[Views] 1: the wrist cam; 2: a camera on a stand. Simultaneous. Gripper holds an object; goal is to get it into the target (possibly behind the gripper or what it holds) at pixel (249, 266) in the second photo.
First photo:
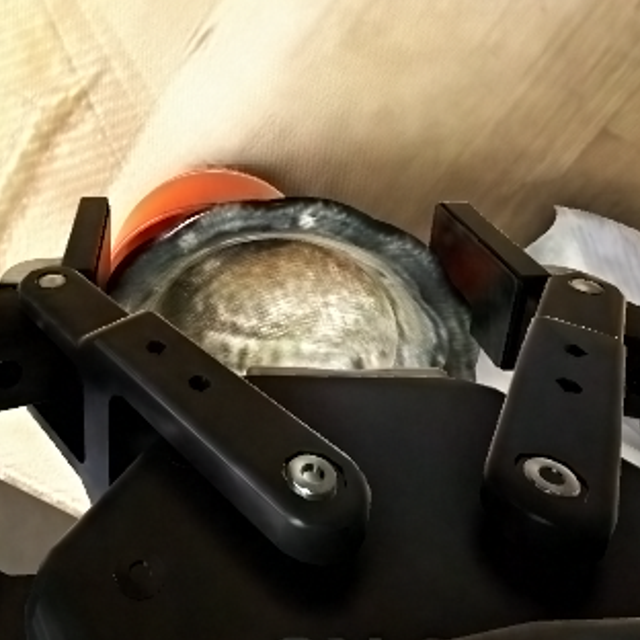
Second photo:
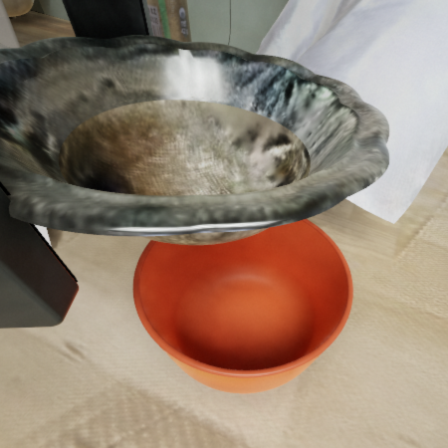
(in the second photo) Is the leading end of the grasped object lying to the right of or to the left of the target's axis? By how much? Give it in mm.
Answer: left, 13.2 mm
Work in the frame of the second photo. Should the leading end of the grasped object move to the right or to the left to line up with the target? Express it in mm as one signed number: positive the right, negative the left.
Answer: 13.2
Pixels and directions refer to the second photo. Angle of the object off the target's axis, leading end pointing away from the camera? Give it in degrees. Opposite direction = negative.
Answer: 0
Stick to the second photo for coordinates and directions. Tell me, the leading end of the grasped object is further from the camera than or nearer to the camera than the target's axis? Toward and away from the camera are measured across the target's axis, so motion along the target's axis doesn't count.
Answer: further
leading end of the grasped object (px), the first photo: (266, 309)
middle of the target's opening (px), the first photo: (214, 314)
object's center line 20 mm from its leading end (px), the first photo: (273, 356)
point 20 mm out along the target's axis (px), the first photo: (215, 355)
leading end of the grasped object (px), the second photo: (205, 201)
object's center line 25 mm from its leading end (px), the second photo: (193, 107)
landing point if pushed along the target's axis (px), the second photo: (210, 239)
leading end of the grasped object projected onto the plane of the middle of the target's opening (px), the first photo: (261, 278)
